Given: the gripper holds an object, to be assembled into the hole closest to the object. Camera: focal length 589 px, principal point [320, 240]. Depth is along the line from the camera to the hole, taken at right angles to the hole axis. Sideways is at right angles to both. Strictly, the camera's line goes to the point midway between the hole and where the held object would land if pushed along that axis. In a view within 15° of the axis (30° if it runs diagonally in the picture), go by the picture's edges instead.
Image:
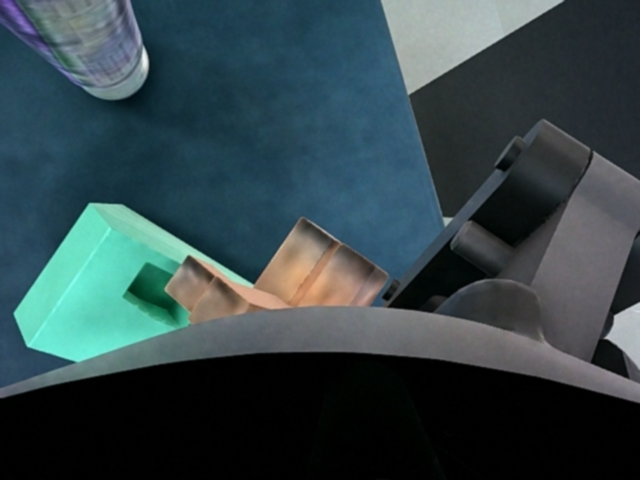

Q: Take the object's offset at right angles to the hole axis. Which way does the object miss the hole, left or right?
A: right
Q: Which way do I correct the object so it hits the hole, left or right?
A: left
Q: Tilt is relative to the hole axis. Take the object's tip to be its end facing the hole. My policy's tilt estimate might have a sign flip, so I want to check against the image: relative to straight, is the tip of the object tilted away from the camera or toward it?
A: The tip is tilted toward the camera.
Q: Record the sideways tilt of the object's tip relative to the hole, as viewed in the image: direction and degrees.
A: Left, 5°
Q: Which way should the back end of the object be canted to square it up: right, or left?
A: It should be canted left.
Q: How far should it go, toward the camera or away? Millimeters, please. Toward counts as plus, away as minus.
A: -2 mm
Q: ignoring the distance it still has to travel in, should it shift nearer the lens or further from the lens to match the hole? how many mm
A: further from the lens, 2 mm
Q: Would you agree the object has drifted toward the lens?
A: Yes
